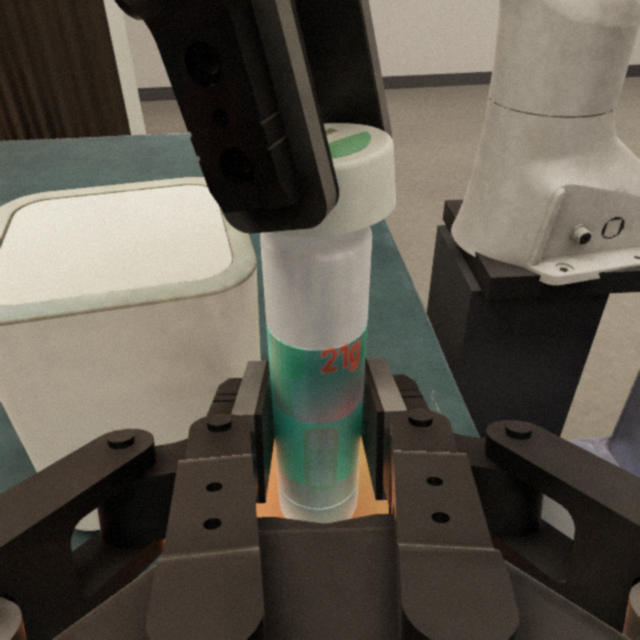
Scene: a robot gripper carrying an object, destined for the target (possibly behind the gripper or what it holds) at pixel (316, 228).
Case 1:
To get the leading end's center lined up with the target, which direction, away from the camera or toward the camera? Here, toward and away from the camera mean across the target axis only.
Toward
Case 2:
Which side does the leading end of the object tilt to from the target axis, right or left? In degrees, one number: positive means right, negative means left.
5
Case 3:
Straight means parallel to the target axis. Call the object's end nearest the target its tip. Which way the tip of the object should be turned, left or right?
It should be turned to the left.
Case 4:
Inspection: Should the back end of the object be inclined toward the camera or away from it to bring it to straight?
The back end should be inclined 3° toward the camera.
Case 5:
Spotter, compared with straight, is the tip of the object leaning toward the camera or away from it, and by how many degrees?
Toward the camera, 3°
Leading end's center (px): [323, 206]
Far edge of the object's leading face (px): [322, 181]
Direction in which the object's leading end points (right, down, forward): [0.09, 0.83, 0.55]
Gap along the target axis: 3.5 mm
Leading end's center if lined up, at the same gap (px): [315, 214]
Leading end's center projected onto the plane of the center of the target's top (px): [323, 220]
